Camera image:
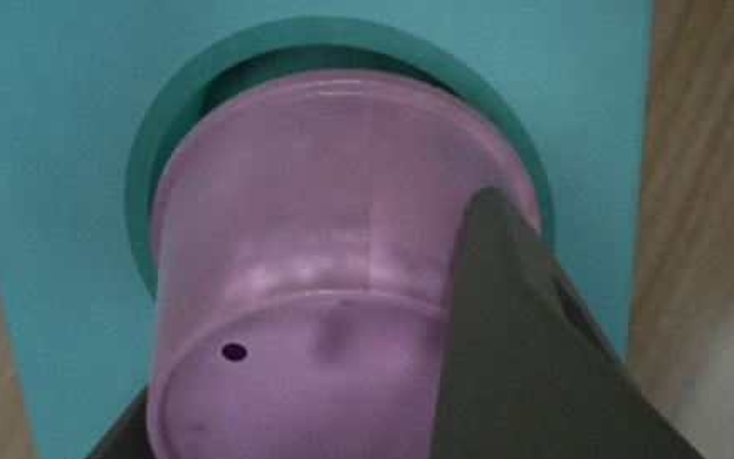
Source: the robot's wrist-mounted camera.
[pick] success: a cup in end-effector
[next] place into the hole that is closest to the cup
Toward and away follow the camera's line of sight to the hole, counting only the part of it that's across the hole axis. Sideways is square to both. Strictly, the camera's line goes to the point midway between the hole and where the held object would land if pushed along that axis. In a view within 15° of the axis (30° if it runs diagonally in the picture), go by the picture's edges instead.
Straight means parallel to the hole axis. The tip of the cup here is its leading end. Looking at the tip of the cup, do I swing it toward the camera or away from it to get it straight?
Away
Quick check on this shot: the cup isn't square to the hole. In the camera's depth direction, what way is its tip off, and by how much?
Toward the camera, 8°
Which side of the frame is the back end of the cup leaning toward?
Right
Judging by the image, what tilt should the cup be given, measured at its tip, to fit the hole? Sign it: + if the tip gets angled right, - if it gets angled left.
13°
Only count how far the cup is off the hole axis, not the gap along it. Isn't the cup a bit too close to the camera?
Yes
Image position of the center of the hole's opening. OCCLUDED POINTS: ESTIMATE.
(331, 234)
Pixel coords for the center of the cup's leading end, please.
(344, 239)
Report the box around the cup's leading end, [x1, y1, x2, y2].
[153, 68, 538, 373]
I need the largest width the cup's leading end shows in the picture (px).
385 px
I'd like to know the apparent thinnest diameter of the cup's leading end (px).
304 px
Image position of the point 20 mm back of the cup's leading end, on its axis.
(342, 325)
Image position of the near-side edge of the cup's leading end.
(421, 80)
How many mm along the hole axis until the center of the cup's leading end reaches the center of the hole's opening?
10.5 mm
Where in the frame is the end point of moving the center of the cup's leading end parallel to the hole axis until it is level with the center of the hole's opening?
(355, 211)
